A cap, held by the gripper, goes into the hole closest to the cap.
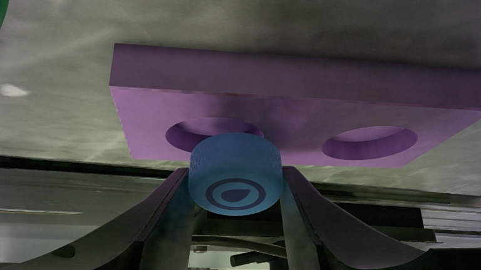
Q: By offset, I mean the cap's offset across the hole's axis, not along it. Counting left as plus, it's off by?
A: -7.5 mm
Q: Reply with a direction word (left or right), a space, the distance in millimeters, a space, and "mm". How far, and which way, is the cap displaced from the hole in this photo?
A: right 7.5 mm
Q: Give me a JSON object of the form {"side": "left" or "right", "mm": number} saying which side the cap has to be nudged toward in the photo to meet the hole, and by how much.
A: {"side": "left", "mm": 7.5}
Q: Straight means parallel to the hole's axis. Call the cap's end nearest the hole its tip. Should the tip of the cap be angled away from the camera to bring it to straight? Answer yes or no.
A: no
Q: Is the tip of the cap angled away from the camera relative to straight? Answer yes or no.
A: yes
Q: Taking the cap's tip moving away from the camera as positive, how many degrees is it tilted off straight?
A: 17.2°
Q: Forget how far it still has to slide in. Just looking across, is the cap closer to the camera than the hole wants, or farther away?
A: farther away
